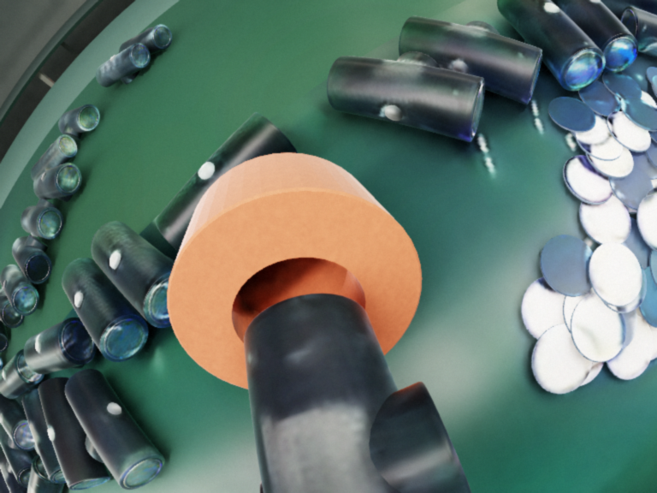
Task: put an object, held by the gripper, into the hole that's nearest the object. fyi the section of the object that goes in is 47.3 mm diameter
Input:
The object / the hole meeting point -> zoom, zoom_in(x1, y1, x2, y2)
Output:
zoom_in(110, 113, 490, 493)
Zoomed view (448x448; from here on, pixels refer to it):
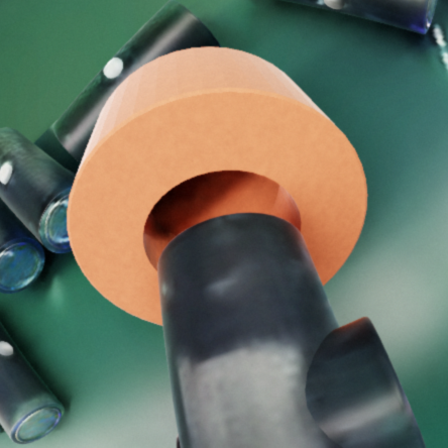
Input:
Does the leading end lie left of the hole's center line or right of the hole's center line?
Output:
right
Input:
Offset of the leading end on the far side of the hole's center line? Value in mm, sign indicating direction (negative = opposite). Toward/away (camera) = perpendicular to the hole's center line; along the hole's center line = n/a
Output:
+2.5
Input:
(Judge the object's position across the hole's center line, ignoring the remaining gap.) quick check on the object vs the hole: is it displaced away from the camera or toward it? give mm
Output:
away from the camera, 2.5 mm
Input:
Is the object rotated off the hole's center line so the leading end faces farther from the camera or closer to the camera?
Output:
closer
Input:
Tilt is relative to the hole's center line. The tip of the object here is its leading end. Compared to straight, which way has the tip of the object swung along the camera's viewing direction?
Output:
Toward the camera
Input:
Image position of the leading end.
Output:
[231, 260]
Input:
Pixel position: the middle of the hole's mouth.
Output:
[223, 239]
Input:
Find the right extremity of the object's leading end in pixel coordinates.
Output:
[302, 243]
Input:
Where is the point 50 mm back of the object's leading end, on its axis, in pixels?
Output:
[271, 413]
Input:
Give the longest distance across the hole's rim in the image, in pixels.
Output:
159 px
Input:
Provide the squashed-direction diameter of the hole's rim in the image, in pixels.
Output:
120 px
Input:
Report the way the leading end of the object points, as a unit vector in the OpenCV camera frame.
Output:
[-0.23, -0.62, 0.75]
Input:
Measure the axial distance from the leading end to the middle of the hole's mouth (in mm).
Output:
7.7 mm
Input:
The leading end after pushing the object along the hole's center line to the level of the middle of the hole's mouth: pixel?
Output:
[228, 244]
